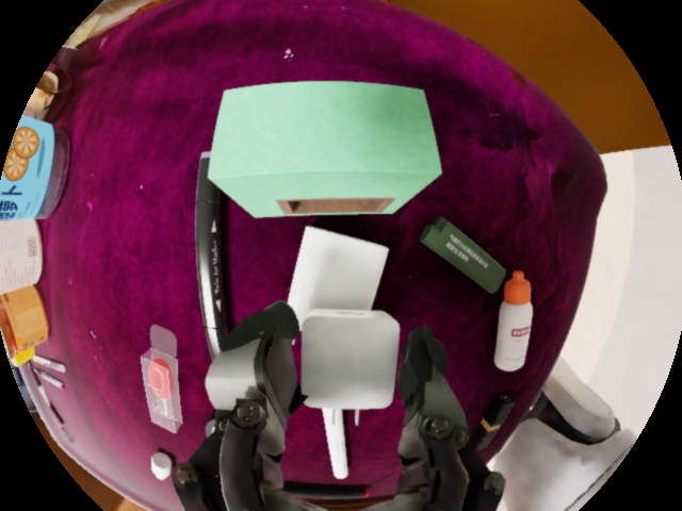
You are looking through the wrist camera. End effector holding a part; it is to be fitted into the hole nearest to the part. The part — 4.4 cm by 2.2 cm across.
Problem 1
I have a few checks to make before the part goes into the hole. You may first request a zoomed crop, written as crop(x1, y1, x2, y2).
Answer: crop(140, 100, 530, 490)
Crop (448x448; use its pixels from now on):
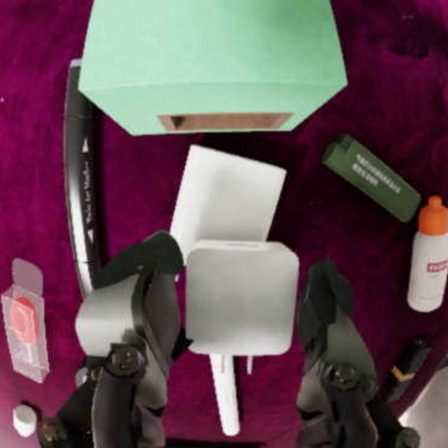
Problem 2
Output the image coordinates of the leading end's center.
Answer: (242, 245)
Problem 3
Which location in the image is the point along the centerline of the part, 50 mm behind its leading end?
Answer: (237, 348)
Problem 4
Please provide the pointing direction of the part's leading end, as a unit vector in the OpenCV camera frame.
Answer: [0.04, -1.00, 0.07]
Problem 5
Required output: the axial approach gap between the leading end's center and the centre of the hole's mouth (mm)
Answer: 53.0 mm
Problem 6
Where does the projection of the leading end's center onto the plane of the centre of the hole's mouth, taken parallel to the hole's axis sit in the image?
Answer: (237, 120)
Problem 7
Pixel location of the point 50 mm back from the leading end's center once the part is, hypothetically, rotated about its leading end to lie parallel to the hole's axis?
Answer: (245, 348)
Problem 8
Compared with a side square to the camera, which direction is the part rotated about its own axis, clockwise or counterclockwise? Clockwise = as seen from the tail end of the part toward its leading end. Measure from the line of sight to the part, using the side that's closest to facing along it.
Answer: Clockwise
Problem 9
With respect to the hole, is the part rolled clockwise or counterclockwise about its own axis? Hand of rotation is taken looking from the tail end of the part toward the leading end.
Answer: Counterclockwise
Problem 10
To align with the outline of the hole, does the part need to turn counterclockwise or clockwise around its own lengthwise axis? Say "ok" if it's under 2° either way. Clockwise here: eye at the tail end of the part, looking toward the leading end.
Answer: Clockwise
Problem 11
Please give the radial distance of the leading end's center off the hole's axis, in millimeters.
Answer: 5.9 mm
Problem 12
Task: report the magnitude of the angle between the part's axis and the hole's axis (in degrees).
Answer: 5°
